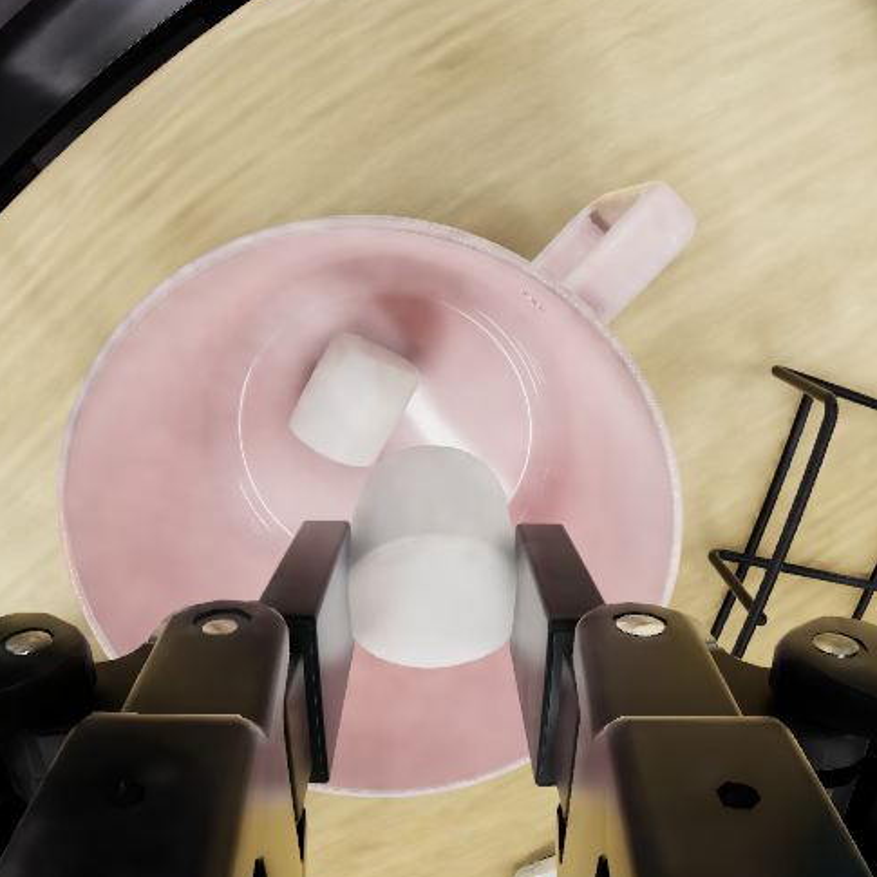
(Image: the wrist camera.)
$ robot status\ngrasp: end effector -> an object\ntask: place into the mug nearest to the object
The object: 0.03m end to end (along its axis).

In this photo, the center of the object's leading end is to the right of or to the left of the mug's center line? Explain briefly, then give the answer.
Leading end at [430, 505], mug at [359, 553]
Gap along the axis ≈ 2.9 mm
Pushed straight in, it lands at [430, 499]
Its miss has a component of 62.8 px right
Scale that way ≈ 5.26 px/mm
Offset = 62.8 / 5.26 = 11.9 mm
Final answer: Right

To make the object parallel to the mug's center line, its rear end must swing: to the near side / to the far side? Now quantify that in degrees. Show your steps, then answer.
If it were straight, the object would be seen about 22° from end-on
It's seen about 32° from end-on
Its rear end leans 32 - 22 = 10° to the far side, so its leading end points to the near side
Final answer: Near side, 10°

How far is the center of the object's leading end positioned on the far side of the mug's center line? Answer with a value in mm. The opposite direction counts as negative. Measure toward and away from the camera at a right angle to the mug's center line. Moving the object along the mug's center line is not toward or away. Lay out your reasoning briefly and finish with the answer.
Leading end at [430, 505], mug at [359, 553]
Gap along the axis ≈ 2.9 mm
Pushed straight in, it lands at [430, 499]
Its miss has a component of 63.1 px to the near side
Scale that way ≈ 4.81 px/mm
Offset = 63.1 / 4.81 = 13.1 mm
Final answer: -13.1

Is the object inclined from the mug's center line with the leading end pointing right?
No
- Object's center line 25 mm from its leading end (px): [432, 592]
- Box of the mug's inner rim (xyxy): [72, 227, 667, 782]
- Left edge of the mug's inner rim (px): [72, 511]
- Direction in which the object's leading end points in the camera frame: [-0.06, -0.53, 0.85]
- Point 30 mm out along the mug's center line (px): [341, 637]
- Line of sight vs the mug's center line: 27°
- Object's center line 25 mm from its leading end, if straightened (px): [429, 567]
